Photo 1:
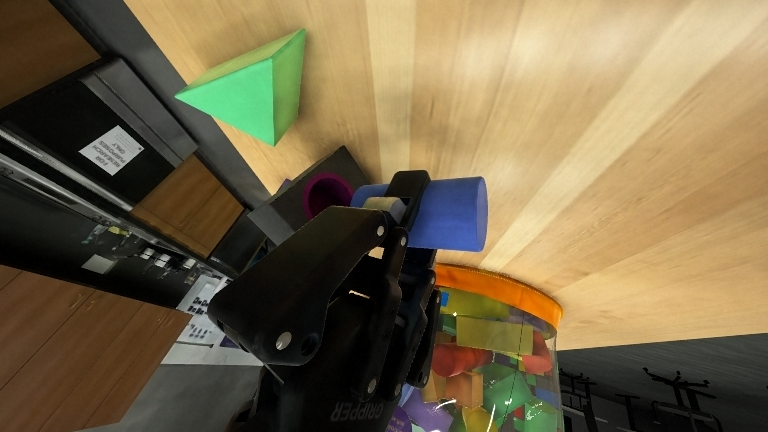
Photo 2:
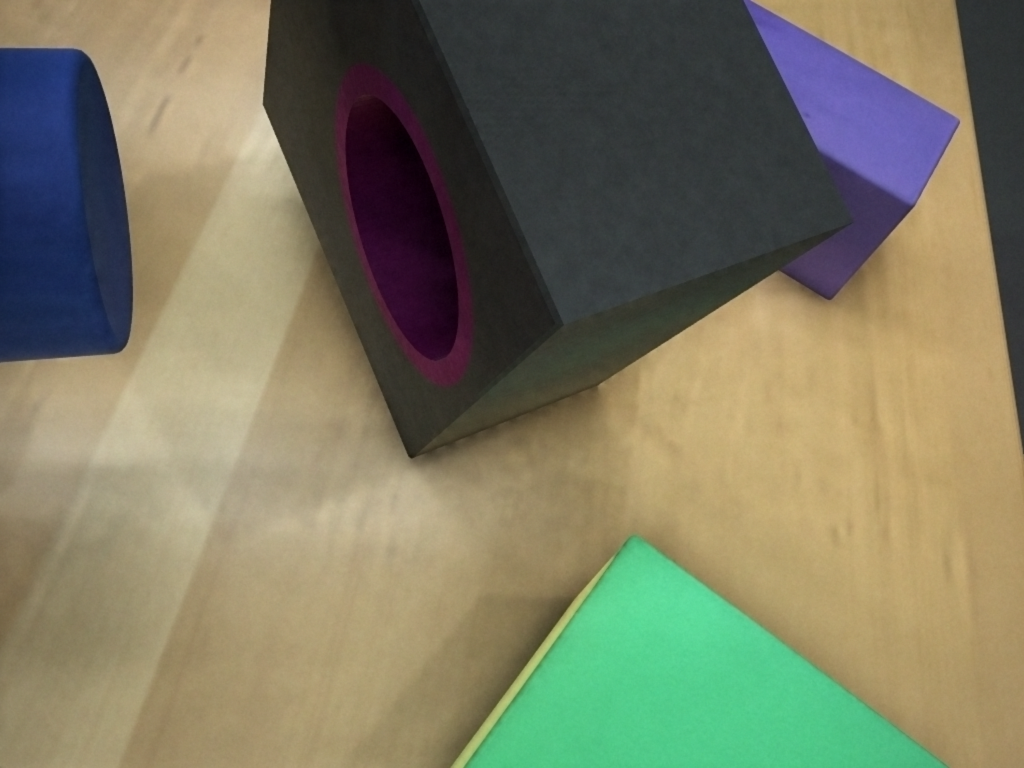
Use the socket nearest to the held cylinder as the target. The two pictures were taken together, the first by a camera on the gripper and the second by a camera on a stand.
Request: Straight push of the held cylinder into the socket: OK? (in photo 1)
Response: No. Swing the held cylinder's rear end 12° toward the top of the picture and 10° nearer to the camera, pivoting on its leading end. Shift the held cylinder 14.4 mm toward the top of the picture and 3.8 mm further from the camera. Then guide it straight in.
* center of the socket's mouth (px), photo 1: (332, 203)
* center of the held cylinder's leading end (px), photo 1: (366, 214)
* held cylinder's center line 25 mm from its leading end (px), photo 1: (398, 214)
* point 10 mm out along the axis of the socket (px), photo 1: (339, 201)
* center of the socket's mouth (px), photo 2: (397, 233)
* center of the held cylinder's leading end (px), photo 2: (109, 206)
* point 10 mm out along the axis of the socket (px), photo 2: (339, 250)
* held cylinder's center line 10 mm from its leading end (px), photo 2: (27, 208)
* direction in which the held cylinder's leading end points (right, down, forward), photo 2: [0.96, -0.09, 0.27]
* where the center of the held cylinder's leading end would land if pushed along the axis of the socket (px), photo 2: (381, 142)
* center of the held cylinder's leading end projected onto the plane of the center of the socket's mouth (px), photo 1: (333, 222)

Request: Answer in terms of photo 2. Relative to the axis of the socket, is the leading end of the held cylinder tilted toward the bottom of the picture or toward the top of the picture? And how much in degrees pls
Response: down, 13°

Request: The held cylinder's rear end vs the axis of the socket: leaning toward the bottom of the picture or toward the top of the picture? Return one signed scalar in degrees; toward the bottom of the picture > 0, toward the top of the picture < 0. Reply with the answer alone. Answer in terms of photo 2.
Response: -13
